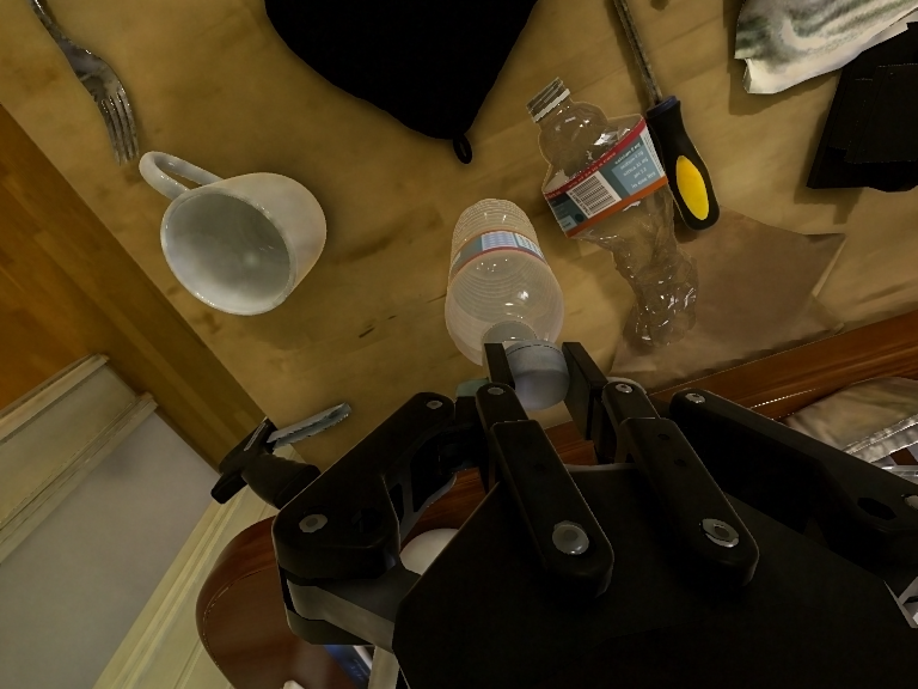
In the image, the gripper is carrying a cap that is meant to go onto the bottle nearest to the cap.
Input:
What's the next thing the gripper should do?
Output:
Swing the cap's tail end 15 degrees toward the viewer, pivoting on its leading end. Move the cap 7.2 mm to the left and 7.6 mm away from the viewer. Then guide it straight on.
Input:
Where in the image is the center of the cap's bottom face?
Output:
(529, 362)
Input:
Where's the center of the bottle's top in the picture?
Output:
(512, 363)
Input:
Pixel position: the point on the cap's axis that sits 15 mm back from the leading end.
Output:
(536, 391)
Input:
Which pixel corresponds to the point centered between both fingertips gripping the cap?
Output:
(530, 363)
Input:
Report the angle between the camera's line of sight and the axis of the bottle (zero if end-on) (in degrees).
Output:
33 degrees
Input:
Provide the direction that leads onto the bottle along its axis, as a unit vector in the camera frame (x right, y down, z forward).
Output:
[0.02, -0.50, 0.87]
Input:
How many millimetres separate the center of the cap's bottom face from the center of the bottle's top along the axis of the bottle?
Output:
13.1 mm
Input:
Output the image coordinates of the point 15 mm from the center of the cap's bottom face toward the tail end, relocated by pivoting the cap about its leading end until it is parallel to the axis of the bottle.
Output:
(534, 384)
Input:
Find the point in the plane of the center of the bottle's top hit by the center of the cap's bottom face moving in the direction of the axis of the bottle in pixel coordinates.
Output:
(526, 345)
